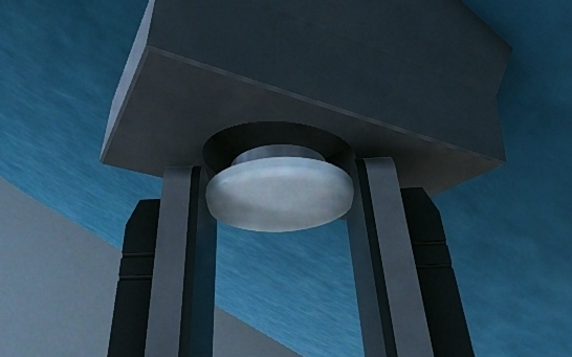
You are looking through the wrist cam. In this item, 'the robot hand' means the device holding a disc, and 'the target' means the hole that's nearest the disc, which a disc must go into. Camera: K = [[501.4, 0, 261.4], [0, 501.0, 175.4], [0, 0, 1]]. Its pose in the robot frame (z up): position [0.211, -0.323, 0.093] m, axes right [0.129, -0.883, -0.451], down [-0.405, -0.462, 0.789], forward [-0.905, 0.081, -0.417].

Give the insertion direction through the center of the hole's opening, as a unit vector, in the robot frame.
[0.00, 0.40, -0.92]
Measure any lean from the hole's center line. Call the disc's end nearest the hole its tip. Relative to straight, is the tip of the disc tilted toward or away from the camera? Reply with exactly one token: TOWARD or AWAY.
AWAY
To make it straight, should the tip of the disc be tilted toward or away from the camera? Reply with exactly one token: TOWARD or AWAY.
TOWARD
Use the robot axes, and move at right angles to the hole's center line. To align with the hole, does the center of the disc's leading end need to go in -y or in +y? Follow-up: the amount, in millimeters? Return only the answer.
0.1 mm +y
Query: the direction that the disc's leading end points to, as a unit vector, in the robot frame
[-0.04, 0.47, -0.88]
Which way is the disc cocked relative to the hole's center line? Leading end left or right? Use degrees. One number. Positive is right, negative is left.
-5.2
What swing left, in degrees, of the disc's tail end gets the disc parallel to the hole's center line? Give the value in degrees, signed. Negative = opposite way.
5.2
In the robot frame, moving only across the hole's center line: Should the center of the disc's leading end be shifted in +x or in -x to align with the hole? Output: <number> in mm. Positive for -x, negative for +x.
0.0
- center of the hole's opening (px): (278, 160)
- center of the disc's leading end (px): (278, 168)
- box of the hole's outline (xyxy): [202, 121, 355, 190]
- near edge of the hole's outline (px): (280, 121)
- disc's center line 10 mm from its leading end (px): (280, 214)
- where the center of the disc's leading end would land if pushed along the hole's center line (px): (278, 160)
